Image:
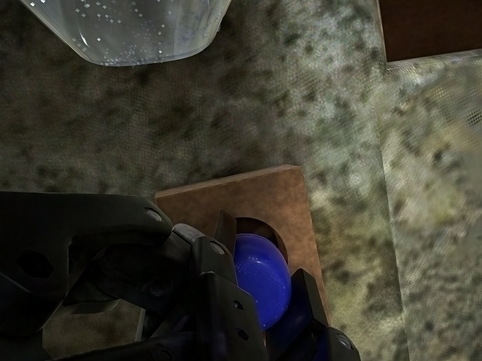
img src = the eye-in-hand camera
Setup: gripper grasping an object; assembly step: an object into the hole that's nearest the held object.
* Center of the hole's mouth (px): [242, 264]
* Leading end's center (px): [245, 269]
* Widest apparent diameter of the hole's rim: 95 px
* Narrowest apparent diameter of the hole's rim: 90 px
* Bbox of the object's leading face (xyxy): [206, 232, 284, 304]
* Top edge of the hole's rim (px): [242, 217]
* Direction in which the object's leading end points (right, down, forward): [0.01, -0.21, 0.98]
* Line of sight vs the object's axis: 23°
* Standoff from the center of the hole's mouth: 7.4 mm
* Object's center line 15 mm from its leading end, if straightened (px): [253, 281]
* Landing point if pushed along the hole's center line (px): [242, 264]
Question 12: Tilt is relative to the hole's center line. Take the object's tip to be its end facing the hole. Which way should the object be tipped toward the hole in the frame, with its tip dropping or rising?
dropping
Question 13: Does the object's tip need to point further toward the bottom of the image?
Yes
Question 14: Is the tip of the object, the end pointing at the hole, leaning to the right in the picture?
Yes
